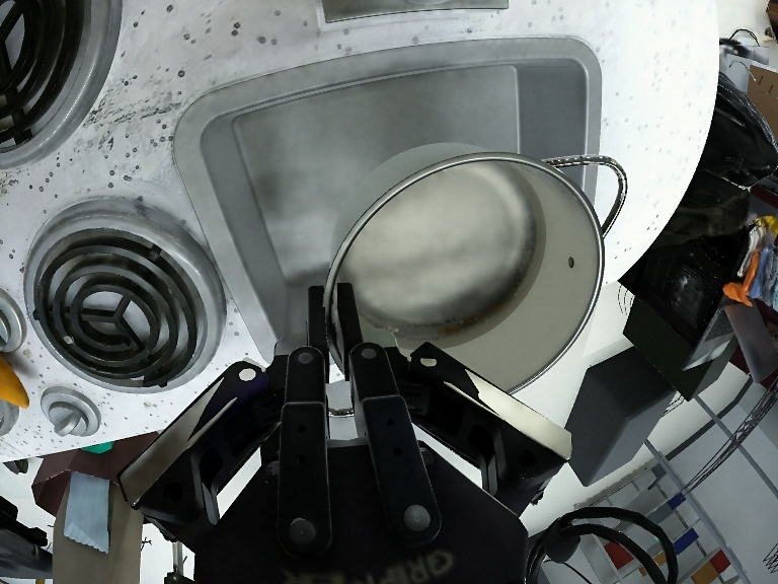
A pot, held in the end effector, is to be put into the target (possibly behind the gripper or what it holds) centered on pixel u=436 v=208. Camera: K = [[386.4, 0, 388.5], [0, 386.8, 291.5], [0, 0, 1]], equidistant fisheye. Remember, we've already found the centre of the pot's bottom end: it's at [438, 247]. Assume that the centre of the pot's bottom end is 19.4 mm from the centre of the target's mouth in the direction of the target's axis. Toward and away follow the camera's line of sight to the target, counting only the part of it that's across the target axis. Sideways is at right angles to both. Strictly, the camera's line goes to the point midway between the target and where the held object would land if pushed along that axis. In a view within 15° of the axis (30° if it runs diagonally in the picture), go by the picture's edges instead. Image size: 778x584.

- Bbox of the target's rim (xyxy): [193, 58, 588, 362]
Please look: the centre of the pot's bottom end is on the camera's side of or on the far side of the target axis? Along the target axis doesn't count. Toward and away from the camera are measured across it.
Far side
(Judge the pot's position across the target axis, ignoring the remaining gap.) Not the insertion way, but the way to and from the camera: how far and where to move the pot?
7.2 mm closer to the camera
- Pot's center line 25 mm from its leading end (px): [452, 268]
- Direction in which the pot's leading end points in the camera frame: [-0.18, -0.51, 0.84]
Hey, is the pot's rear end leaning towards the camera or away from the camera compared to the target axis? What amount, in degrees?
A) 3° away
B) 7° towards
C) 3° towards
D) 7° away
B
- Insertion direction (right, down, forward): [-0.28, -0.55, 0.79]
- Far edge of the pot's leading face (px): [487, 301]
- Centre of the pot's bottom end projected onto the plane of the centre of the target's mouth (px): [425, 232]
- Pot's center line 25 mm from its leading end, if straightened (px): [457, 270]
